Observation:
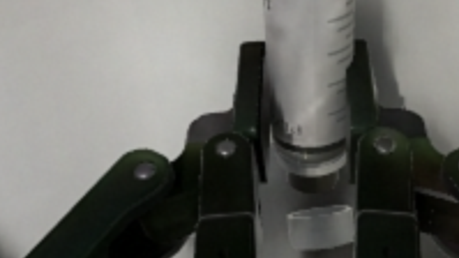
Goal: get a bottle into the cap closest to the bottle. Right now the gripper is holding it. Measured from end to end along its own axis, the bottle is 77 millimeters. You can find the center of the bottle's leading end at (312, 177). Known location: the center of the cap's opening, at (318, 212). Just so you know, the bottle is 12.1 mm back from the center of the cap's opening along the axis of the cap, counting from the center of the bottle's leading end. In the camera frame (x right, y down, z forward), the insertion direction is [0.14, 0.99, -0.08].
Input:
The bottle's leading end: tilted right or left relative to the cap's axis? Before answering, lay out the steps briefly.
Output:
Leading end at (312, 177)
50 mm back along its center line: (308, 32)
If it were straight, that would be at (289, 24)
The difference has a component of 16.4 px right
At about 3.36 px/mm, that's 16.4 / 3.36 = 4.9 mm
Its back end leans asin(4.9 / 50) = 6° that way, so its leading end points left
Answer: Left

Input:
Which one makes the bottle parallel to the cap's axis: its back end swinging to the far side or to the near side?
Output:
Far side

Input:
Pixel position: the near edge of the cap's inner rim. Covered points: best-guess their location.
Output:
(319, 215)

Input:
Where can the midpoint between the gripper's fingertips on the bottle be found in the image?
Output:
(304, 63)

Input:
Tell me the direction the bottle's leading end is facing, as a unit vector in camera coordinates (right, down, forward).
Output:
[0.06, 0.87, 0.49]

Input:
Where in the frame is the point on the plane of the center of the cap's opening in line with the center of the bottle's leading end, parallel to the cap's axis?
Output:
(318, 216)
